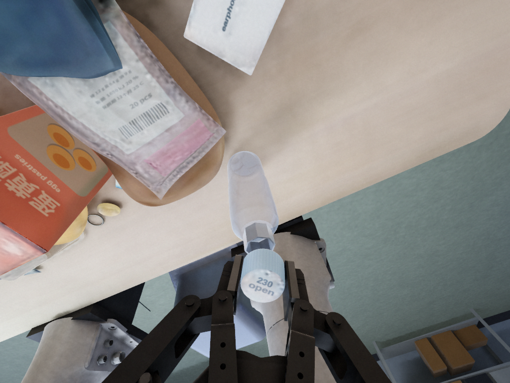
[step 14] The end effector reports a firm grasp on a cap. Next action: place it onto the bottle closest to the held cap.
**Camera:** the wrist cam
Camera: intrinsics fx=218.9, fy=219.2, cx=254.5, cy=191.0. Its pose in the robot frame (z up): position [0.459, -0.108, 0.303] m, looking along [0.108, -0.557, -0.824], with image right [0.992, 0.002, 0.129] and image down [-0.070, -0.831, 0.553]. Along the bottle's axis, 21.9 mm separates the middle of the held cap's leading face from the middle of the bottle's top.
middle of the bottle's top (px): (260, 247)
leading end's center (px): (263, 265)
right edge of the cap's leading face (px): (284, 263)
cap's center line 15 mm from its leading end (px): (262, 279)
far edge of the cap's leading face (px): (265, 281)
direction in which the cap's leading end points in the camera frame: [0.07, -0.36, 0.93]
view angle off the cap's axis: 40 degrees
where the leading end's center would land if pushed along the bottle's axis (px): (259, 245)
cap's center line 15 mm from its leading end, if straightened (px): (266, 281)

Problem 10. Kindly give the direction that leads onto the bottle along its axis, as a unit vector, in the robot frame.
[0.00, 0.00, -1.00]

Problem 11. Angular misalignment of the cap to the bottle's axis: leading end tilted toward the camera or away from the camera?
away

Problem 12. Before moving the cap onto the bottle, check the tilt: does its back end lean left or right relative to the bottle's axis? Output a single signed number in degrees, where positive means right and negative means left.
-9

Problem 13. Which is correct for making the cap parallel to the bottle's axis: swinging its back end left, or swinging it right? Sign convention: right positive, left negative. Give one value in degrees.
9

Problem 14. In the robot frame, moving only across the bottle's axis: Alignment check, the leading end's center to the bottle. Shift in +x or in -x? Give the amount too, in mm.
+x, 1 mm
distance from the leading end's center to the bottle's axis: 3 mm
